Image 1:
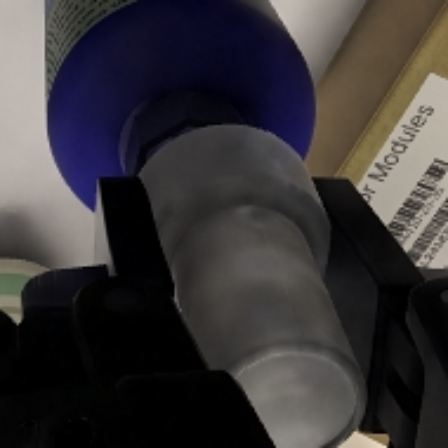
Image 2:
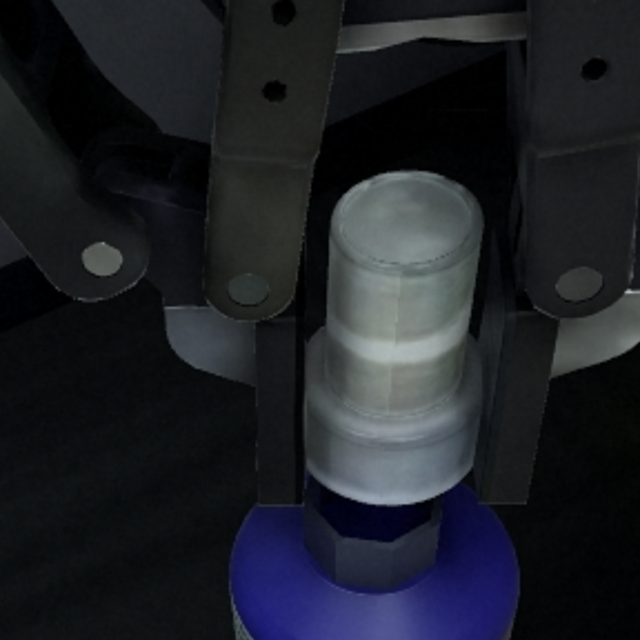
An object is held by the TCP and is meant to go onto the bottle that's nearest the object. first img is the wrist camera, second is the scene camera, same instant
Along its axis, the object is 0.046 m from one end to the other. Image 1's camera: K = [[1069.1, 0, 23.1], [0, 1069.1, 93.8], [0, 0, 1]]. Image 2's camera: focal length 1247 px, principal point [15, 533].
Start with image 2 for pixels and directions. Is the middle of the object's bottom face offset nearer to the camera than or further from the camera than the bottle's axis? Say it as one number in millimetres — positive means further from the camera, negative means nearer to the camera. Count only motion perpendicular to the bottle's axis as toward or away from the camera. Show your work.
Image 2: leading end at [385, 432], bottle at [374, 493]
Image 1: leading end at [220, 204], bottle at [198, 180]
Let g be the gap along the axis, d the offset away from image 2's camera, and s the offset to the right in image 2
s ≈ 1.2 mm
In image 2 it looks 9.8 mm out along the axis: 0.61 g + 0.8 d = 9.8
In image 1 it looks 4.6 mm out along the axis: 0.5 g - 0.8 d + 0.34 s = 4.6
Solving: g = 12.6 mm, d = 2.6 mm
Answer: 2.6

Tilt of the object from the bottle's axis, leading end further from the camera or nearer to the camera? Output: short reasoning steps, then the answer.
Leading end at [385, 432]
30 mm back along its center line: [398, 299]
If it were straight, that would be at [394, 295]
The difference has a component of 4.5 px nearer to the camera
At about 5.05 px/mm, that's 4.5 / 5.05 = 0.9 mm
Its back end leans asin(0.9 / 30) = 2° that way, so its leading end points further from the camera
Answer: further

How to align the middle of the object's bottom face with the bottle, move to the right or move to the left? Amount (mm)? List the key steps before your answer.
Leading end at [385, 432], bottle at [374, 493]
Gap along the axis ≈ 12.7 mm
Pushed straight on, it lands at [382, 481]
Its miss has a component of 7.8 px to the right
Scale that way ≈ 6.21 px/mm
Offset = 7.8 / 6.21 = 1.3 mm
Answer: 1.3 mm left
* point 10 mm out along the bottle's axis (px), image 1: [207, 210]
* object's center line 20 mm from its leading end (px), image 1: [245, 280]
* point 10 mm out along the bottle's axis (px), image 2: [376, 456]
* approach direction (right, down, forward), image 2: [0.19, 0.58, 0.79]
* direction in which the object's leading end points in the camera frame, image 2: [0.18, 0.55, 0.81]
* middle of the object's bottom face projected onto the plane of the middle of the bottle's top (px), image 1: [207, 166]
